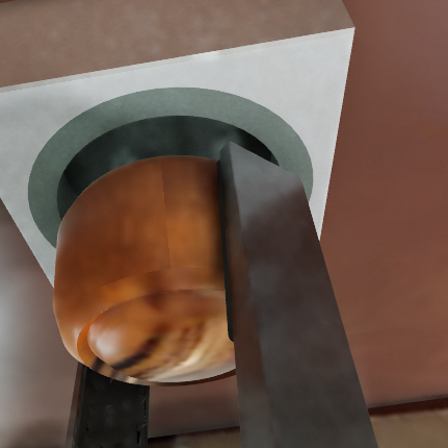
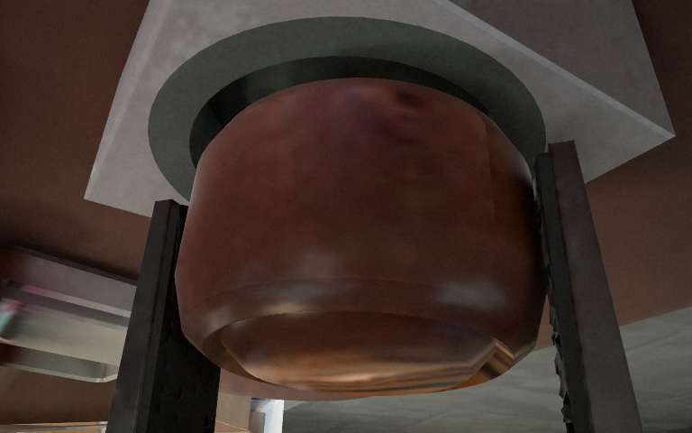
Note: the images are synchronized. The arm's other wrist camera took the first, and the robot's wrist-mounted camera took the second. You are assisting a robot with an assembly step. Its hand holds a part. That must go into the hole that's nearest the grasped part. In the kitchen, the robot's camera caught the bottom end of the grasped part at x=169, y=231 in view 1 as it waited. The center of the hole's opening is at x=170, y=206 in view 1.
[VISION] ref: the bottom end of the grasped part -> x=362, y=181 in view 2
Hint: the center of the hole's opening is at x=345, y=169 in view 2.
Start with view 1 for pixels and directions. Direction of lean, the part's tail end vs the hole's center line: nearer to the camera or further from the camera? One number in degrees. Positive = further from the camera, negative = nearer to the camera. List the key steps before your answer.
If it were straight, the part would be seen about 51° from end-on
It's seen about 51° from end-on
Its tail end leans 51 - 51 = 0°
So: 0
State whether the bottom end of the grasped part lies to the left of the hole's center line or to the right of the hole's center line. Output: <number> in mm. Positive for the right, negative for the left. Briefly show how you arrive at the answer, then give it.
Leading end at x=169, y=231, hole at x=170, y=206
Gap along the axis ≈ 5.6 mm
Pushed straight in, it lands at x=168, y=217
Its miss has a component of 2.4 px to the left
Scale that way ≈ 3.23 px/mm
Offset = 2.4 / 3.23 = 0.7 mm
So: -0.7
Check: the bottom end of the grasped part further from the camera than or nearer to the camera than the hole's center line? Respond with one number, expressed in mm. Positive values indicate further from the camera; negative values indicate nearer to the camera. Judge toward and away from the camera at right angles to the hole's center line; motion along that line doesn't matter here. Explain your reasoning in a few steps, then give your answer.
View 1: leading end at x=169, y=231, hole at x=170, y=206
View 2: leading end at x=362, y=181, hole at x=345, y=169
Let g be the gap along the axis, d the offset away from view 1's camera, and s the offset to the right in view 1
s ≈ -0.7 mm
In view 1 it looks 7.7 mm out along the axis: 0.75 g + 0.66 d = 7.7
In view 2 it looks 2.5 mm out along the axis: 0.83 g - 0.46 d - 0.33 s = 2.5
Solving: g = 5.6 mm, d = 5.3 mm
So: 5.3
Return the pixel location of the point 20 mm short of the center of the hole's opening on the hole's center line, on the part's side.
x=174, y=259
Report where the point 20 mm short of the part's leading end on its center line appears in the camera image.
x=174, y=285
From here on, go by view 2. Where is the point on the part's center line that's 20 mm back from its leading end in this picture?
x=359, y=267
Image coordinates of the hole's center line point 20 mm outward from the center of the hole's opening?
x=343, y=249
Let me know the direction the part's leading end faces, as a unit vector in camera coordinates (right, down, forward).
[0.04, -0.87, 0.49]
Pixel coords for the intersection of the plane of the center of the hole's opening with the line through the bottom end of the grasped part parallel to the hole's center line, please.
x=362, y=160
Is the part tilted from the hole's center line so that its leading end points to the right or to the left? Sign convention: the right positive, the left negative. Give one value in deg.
1
